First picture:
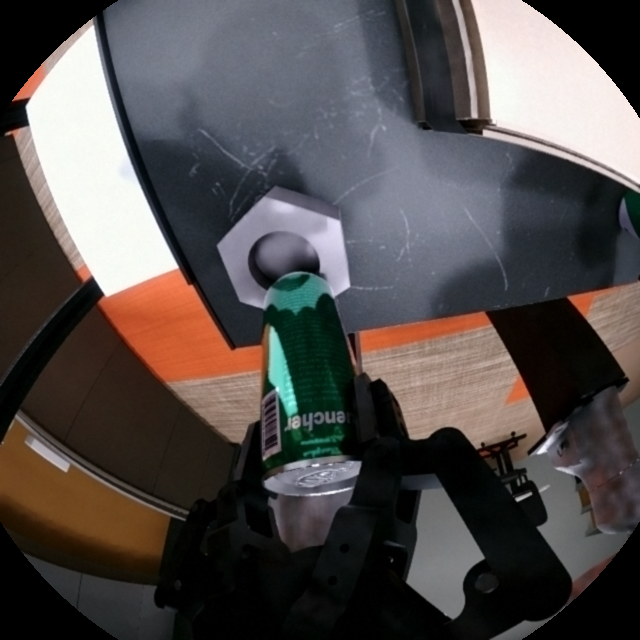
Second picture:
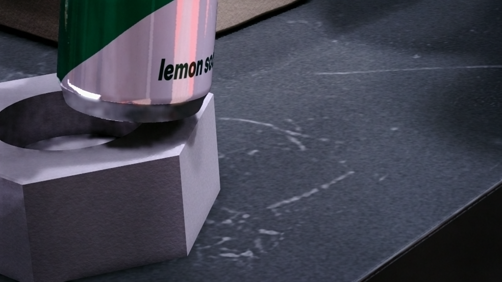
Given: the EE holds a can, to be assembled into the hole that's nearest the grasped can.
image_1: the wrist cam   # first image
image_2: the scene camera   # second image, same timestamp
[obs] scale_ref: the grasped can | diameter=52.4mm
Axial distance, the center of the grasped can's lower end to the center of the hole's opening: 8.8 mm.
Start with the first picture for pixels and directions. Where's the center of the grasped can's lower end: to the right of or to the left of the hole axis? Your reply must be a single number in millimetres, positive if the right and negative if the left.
+17.8

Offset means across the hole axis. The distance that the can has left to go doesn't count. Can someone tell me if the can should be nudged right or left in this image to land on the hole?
It should be nudged left.

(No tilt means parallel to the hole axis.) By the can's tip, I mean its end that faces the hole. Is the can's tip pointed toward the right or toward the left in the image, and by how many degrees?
Toward the left, 10°

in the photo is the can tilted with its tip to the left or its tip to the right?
left

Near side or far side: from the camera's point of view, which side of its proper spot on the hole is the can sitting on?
Far side

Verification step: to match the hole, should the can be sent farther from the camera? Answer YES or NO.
NO

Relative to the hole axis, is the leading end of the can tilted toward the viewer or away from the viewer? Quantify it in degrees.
3° away

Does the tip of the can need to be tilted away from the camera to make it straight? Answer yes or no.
no

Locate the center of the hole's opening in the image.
[283, 265]

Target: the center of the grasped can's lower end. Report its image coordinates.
[299, 298]

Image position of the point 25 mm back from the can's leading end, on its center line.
[302, 319]

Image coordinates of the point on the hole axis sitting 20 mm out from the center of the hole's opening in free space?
[278, 279]

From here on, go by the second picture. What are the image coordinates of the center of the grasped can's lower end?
[132, 103]

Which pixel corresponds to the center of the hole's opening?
[68, 118]

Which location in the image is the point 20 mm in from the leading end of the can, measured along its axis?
[136, 46]

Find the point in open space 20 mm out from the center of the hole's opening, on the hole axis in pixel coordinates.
[63, 65]

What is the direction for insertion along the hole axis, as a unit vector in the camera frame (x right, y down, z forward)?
[0.06, 0.91, 0.40]

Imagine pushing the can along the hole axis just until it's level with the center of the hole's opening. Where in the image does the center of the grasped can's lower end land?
[135, 127]

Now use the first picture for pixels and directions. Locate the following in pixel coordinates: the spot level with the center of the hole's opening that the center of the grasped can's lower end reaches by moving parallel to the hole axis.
[300, 291]
